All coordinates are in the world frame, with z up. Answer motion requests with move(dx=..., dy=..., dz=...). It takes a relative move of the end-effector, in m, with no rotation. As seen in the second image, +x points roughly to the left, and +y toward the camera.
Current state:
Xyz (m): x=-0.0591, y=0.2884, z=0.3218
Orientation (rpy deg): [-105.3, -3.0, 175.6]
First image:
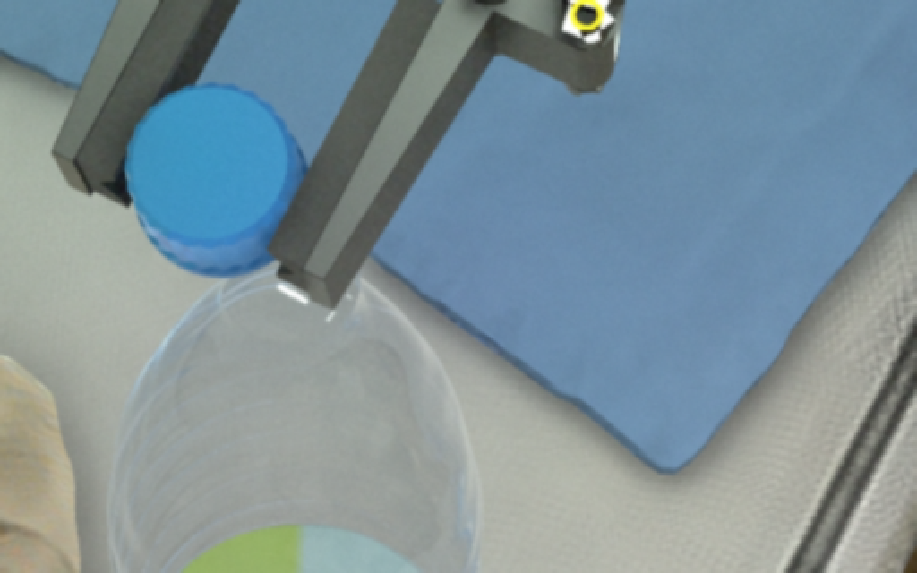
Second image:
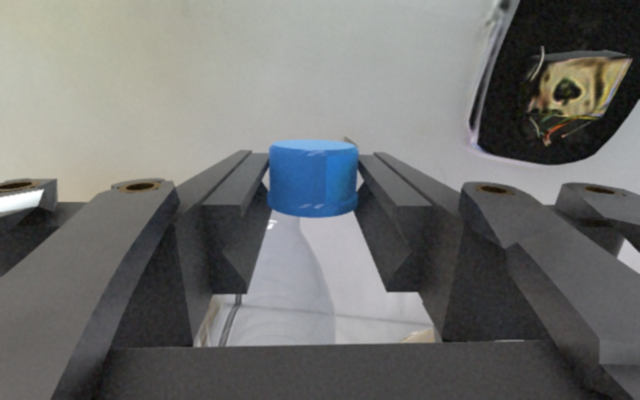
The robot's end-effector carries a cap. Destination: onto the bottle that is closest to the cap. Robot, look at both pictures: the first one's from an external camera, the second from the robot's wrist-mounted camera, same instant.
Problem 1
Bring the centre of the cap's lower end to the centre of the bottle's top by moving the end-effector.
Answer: move(dx=0.0167, dy=-0.0079, dz=-0.0085)
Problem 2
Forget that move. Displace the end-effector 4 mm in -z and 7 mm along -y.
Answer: move(dx=0.0000, dy=-0.0070, dz=-0.0040)
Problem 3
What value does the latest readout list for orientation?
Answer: [-105.3, -3.0, 175.6]
